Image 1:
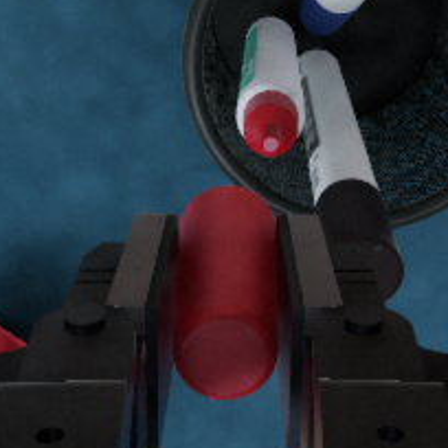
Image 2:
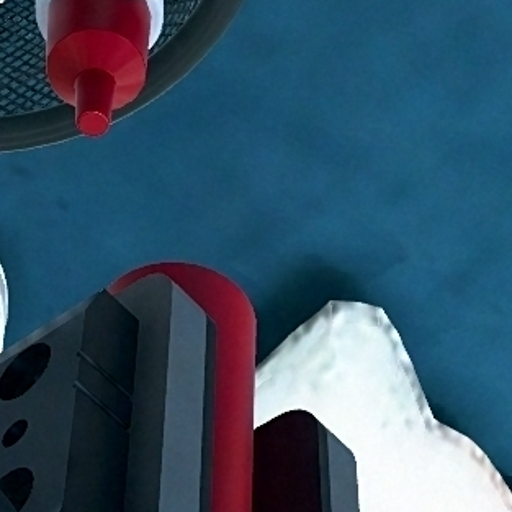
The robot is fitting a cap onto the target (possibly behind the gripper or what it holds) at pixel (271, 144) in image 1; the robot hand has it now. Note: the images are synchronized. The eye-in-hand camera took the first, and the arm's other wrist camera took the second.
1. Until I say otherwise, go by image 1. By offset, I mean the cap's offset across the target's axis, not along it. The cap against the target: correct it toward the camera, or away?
toward the camera
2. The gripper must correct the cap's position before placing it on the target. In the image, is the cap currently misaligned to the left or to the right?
To the left
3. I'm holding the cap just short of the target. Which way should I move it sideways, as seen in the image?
Right.
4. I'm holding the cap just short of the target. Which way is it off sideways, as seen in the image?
Left.
